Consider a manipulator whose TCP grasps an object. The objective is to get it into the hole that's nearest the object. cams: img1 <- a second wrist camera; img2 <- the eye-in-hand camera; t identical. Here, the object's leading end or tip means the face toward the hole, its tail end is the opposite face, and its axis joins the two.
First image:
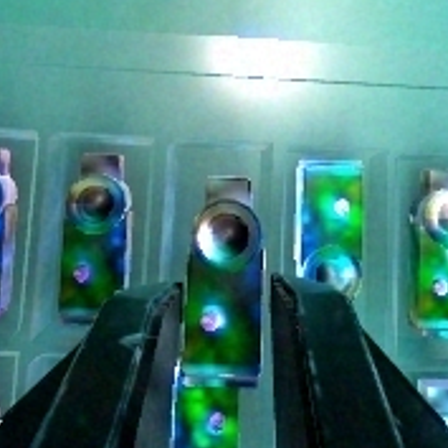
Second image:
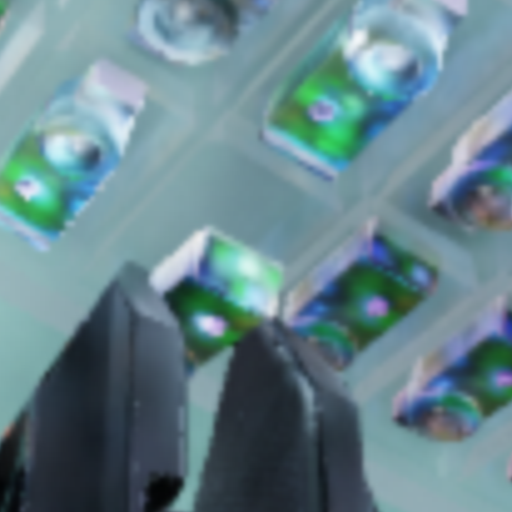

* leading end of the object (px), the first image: [225, 273]
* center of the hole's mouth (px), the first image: [215, 242]
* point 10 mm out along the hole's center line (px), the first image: [216, 249]
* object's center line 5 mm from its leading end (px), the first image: [225, 275]
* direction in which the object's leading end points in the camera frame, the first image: [0.00, 0.23, 0.97]
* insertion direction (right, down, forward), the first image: [-0.05, 0.12, 0.99]
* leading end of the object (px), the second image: [188, 294]
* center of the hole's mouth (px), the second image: [203, 249]
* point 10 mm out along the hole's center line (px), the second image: [188, 302]
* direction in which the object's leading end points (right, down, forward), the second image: [0.15, -0.71, 0.68]
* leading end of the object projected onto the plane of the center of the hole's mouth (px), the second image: [206, 230]
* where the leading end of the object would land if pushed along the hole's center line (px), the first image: [223, 262]
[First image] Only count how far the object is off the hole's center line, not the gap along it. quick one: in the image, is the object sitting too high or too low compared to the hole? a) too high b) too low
b
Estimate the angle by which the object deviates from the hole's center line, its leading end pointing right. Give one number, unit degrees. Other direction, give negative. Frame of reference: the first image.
3
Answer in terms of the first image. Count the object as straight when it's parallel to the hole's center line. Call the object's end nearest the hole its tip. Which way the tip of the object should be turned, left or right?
It should be turned to the left.
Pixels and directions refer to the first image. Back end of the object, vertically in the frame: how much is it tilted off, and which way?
6°, up
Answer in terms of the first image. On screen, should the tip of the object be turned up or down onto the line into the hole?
up
